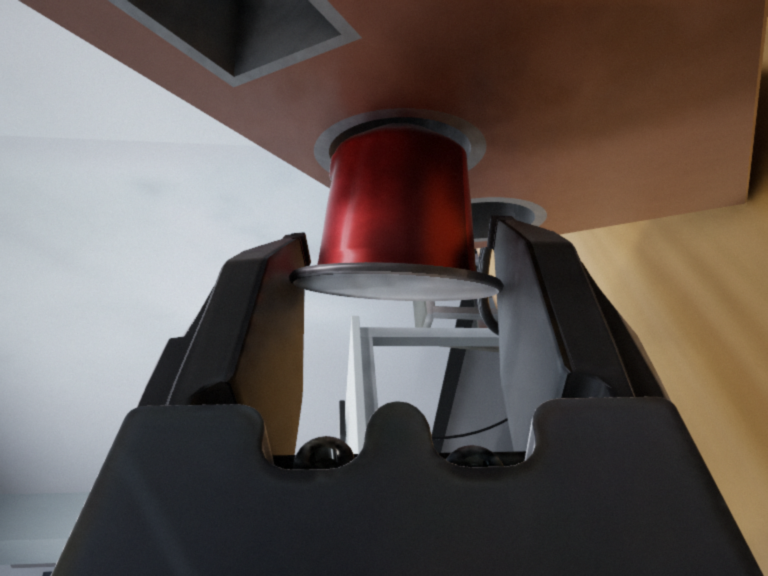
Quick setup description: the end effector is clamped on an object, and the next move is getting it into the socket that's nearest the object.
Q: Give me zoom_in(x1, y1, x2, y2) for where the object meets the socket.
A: zoom_in(190, 0, 610, 420)
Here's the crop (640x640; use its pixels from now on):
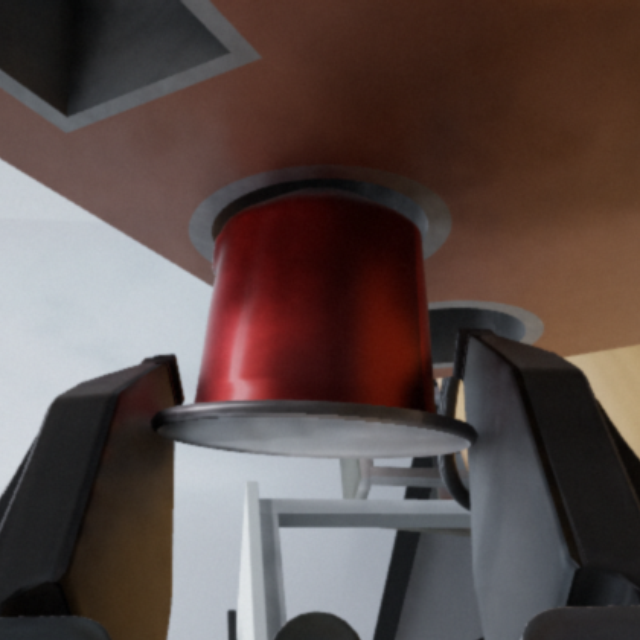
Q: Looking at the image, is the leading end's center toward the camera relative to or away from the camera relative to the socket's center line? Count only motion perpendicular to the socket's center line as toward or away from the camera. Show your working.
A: Leading end at [323, 206], socket at [319, 234]
Gap along the axis ≈ 1.8 mm
Pushed straight in, it lands at [323, 192]
Its miss has a component of 41.9 px toward the camera
Scale that way ≈ 3.83 px/mm
Offset = 41.9 / 3.83 = 10.9 mm
Final answer: Toward
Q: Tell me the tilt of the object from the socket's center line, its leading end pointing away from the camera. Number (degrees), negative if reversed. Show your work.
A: If it were straight, the object would be seen about 62° from end-on
It's seen about 68° from end-on
Its tail end leans 68 - 62 = 6° away from the camera, so its leading end points toward the camera
Final answer: -6
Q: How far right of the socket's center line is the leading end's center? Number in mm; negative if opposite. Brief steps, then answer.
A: Leading end at [323, 206], socket at [319, 234]
Gap along the axis ≈ 1.8 mm
Pushed straight in, it lands at [323, 192]
Its miss has a component of 4.4 px right
Scale that way ≈ 8.0 px/mm
Offset = 4.4 / 8.0 = 0.6 mm
Final answer: 0.6
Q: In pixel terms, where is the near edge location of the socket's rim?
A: [318, 178]
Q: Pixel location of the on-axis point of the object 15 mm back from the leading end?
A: [317, 329]
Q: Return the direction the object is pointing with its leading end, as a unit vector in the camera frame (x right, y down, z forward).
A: [0.05, -0.99, 0.13]
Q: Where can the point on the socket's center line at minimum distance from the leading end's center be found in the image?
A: [320, 247]
